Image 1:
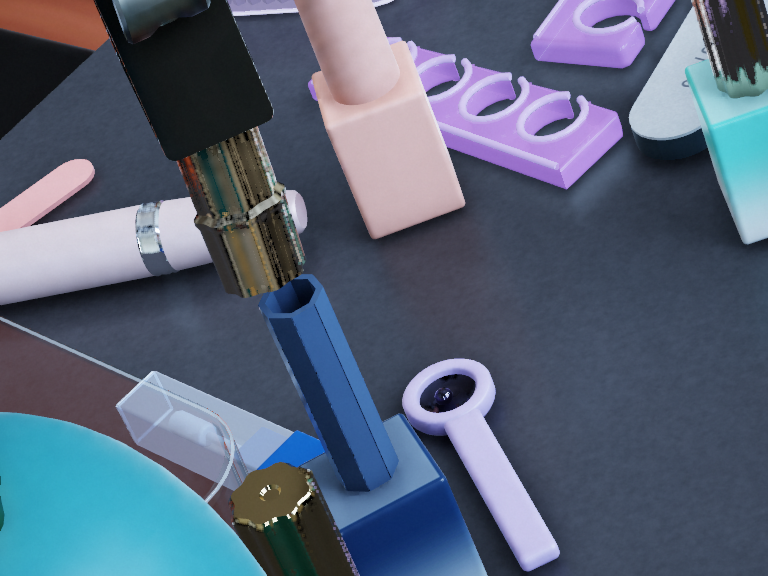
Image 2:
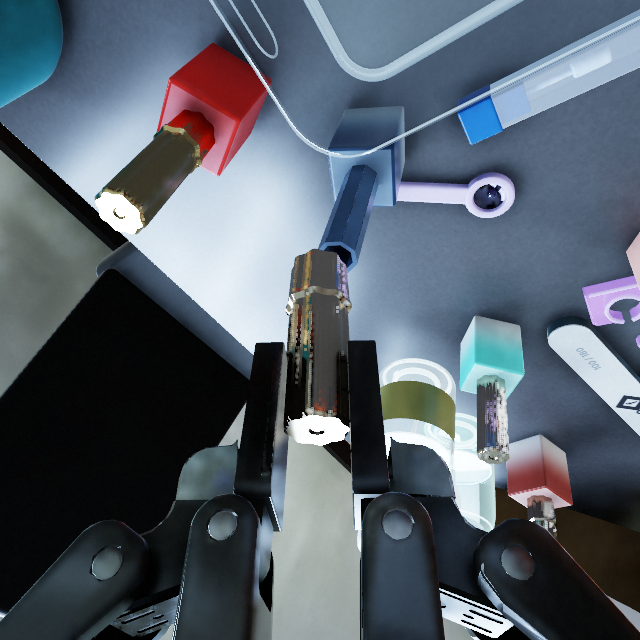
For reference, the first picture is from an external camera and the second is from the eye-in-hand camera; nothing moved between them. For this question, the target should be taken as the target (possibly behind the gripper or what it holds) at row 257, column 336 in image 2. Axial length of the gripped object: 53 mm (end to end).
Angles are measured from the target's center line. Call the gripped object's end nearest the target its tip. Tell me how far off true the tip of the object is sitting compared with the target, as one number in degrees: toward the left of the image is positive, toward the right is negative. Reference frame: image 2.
12.8°
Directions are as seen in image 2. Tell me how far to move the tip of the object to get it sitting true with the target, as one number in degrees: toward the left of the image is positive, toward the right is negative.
-12.8°
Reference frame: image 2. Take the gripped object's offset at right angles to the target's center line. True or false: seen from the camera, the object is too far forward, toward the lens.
True
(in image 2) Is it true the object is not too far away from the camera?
Yes
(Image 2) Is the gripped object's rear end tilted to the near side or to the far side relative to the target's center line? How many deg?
0.0°
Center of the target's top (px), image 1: (290, 296)
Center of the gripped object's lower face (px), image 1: (265, 275)
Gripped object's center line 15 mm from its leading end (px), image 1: (240, 207)
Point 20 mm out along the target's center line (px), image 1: (256, 220)
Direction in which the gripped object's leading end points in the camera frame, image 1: [0.30, 0.85, 0.42]
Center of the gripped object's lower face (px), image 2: (318, 269)
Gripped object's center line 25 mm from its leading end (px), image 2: (318, 334)
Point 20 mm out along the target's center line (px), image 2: (323, 300)
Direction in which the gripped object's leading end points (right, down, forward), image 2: [0.01, -0.76, 0.65]
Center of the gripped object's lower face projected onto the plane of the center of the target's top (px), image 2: (325, 250)
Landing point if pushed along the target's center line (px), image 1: (282, 311)
